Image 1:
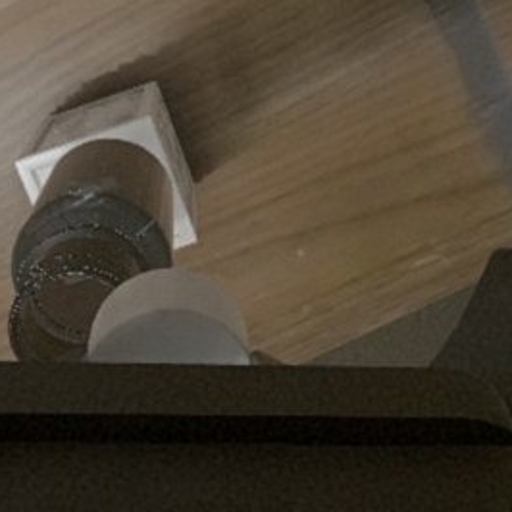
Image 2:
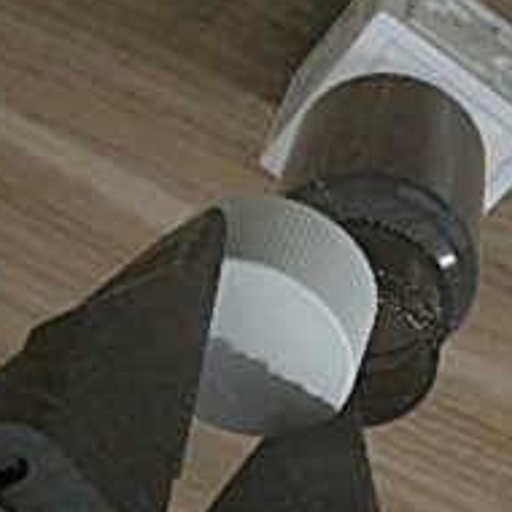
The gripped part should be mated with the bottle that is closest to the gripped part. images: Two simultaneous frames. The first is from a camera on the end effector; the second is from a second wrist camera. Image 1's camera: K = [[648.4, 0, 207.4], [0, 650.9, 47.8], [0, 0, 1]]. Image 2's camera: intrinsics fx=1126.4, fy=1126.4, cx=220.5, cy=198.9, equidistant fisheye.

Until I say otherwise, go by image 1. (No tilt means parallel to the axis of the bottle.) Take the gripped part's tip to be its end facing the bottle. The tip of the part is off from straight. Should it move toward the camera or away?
toward

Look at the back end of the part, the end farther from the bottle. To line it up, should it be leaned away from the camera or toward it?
Away

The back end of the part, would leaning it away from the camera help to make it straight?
Yes

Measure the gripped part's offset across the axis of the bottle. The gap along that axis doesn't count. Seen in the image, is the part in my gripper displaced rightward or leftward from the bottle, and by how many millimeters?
Rightward, 22.5 mm
